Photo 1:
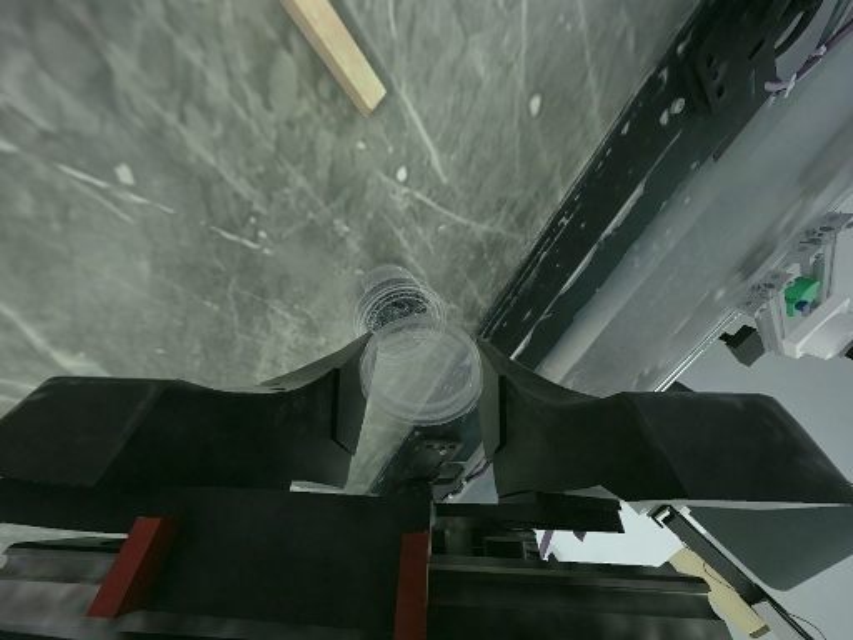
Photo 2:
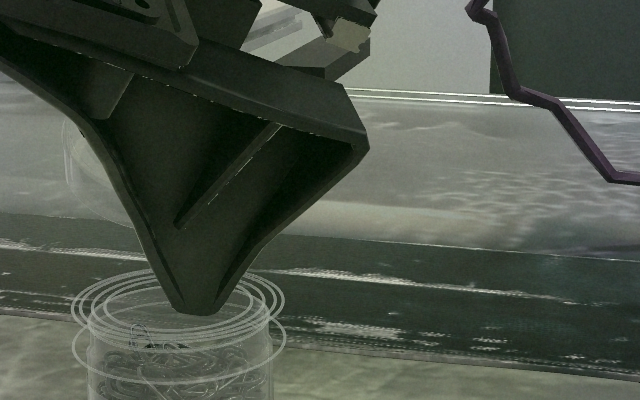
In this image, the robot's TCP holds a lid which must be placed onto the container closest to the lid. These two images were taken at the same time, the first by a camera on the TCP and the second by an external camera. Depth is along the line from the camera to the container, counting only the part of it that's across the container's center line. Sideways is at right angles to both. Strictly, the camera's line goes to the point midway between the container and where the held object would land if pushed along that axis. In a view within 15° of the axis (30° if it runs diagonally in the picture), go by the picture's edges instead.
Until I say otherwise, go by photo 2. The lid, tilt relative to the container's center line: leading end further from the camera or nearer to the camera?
Further
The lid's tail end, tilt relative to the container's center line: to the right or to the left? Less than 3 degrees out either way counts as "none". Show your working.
Leading end at (175, 164)
10 mm back along its center line: (175, 134)
If it were straight, that would be at (174, 127)
The difference has a component of 1.1 px to the right
At about 3.8 px/mm, that's 1.1 / 3.8 = 0.3 mm
Its tail end leans asin(0.3 / 10) = 2° that way, so its leading end points to the left
Answer: none
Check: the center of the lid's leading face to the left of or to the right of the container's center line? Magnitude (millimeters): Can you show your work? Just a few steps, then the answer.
Leading end at (175, 164), container at (178, 300)
Gap along the axis ≈ 39.6 mm
Pushed straight on, it lands at (180, 302)
Its miss has a component of 1.2 px to the right
Scale that way ≈ 3.61 px/mm
Offset = 1.2 / 3.61 = 0.3 mm
Answer: 0.3 mm right
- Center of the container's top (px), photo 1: (404, 327)
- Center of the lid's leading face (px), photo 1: (421, 366)
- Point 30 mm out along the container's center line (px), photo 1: (419, 354)
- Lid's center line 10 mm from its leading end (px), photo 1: (420, 380)
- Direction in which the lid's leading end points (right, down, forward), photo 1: [0.05, -0.47, 0.88]
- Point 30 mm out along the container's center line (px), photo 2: (175, 196)
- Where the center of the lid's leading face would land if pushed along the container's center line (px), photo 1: (400, 327)
